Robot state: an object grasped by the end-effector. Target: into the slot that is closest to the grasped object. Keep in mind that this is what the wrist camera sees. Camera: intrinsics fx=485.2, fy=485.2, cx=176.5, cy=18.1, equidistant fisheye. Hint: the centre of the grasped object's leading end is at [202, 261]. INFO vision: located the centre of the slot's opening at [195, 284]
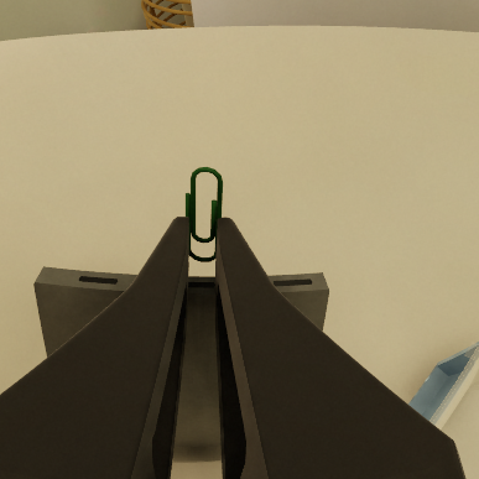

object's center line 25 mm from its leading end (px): [203, 182]
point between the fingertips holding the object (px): [202, 236]
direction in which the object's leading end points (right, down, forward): [0.02, 0.94, 0.33]
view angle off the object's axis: 42°
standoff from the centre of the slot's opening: 2 mm
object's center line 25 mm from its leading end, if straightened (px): [203, 167]
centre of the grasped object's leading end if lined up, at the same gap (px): [195, 276]
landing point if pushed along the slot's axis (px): [202, 269]

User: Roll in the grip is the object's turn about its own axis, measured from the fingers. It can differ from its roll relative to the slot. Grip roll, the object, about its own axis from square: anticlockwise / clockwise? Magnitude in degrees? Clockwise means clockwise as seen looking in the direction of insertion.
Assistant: clockwise, 11°

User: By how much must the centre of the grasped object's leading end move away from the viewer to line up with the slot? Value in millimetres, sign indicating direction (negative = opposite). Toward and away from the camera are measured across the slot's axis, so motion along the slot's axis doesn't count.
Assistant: -7

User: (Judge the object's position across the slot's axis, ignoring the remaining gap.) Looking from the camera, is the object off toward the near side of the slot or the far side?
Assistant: Far side

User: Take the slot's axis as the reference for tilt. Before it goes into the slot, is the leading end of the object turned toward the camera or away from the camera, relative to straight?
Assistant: away

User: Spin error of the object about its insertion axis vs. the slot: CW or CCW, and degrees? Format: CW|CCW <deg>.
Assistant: CW 11

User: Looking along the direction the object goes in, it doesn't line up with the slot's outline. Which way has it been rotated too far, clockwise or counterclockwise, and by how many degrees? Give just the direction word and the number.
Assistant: clockwise 11
